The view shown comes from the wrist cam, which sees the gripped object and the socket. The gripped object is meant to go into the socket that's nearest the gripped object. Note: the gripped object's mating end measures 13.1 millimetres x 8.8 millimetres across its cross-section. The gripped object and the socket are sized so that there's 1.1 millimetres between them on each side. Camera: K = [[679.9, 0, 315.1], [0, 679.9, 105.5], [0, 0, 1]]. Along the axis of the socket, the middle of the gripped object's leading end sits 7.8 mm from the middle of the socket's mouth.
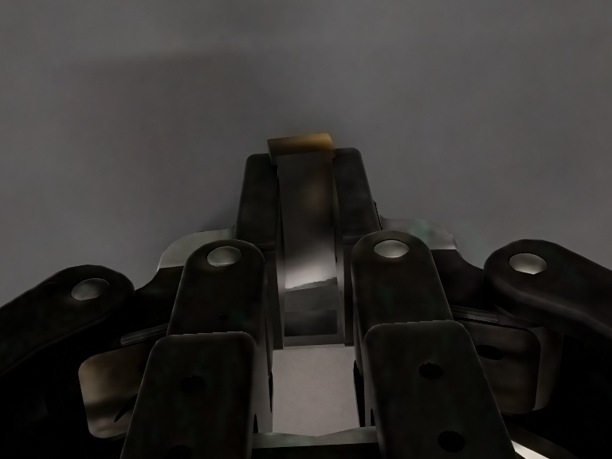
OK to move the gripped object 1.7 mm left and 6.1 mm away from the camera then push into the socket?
No. That move goes the wrong way. Swing the gripped object's rear end 11° away from the camera, pivoting on its leading end. Turn it 10° clockwise, as seen from its rear end. Move the gripped object 1.7 mm left and 6.1 mm towards the camera. Then slide it straight in.
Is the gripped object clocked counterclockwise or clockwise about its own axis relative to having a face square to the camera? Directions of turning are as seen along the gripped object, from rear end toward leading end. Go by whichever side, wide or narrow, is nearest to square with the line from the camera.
counterclockwise
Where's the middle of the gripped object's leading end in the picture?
[307, 276]
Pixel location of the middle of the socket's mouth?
[302, 323]
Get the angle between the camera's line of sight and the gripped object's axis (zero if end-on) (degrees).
56°
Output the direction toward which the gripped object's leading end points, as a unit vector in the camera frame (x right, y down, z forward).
[0.04, 0.94, 0.35]
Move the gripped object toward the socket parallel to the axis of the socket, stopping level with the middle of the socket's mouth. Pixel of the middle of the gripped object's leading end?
[309, 309]
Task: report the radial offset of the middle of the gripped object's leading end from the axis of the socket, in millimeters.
6.3 mm
